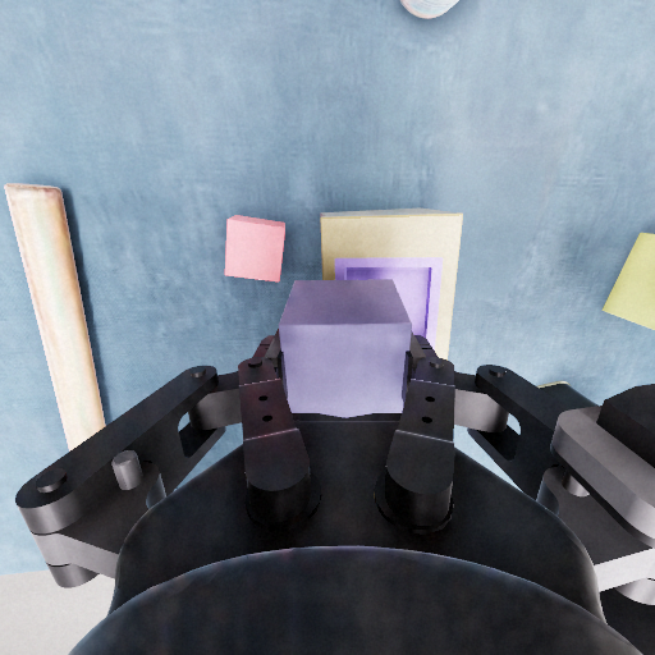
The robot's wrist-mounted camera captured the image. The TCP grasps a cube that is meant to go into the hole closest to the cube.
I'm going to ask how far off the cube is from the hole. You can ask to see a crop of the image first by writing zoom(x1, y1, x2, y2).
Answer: zoom(220, 160, 500, 440)
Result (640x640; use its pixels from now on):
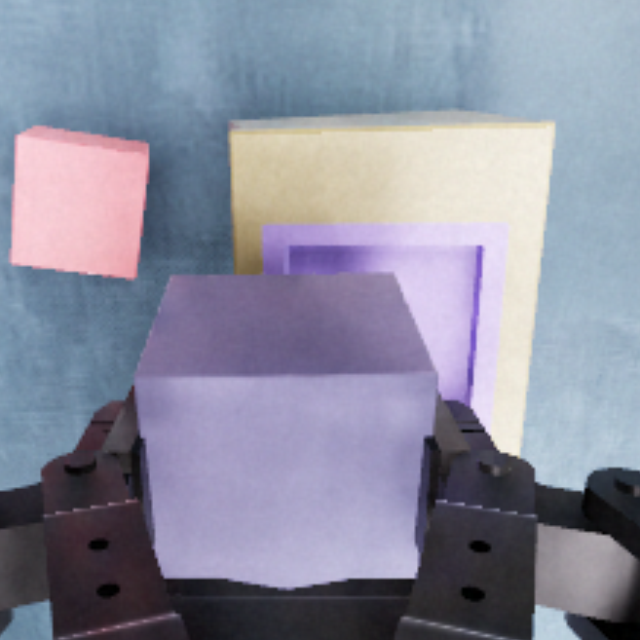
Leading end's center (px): [282, 373]
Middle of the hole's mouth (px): [378, 340]
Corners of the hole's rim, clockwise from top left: [283, 245], [484, 245], [469, 430], [285, 423]
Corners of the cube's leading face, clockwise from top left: [169, 274], [395, 271], [382, 461], [184, 462]
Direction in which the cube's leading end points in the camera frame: [0.03, -0.46, 0.89]
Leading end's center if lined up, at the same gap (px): [378, 376]
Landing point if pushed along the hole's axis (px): [295, 338]
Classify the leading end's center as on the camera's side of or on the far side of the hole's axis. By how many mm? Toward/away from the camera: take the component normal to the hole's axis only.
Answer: 3.5 mm to the far side
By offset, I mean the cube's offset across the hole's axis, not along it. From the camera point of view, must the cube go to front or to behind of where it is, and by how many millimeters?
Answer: To front, 3.5 mm
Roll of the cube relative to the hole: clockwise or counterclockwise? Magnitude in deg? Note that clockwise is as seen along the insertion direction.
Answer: 1.0° clockwise
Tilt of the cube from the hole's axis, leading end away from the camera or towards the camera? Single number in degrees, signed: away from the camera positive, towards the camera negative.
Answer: -5.9
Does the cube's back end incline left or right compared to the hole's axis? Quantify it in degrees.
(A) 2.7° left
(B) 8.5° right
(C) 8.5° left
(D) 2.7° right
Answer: B
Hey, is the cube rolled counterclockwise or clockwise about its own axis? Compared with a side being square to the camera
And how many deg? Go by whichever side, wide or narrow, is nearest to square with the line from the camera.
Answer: 1.0° clockwise
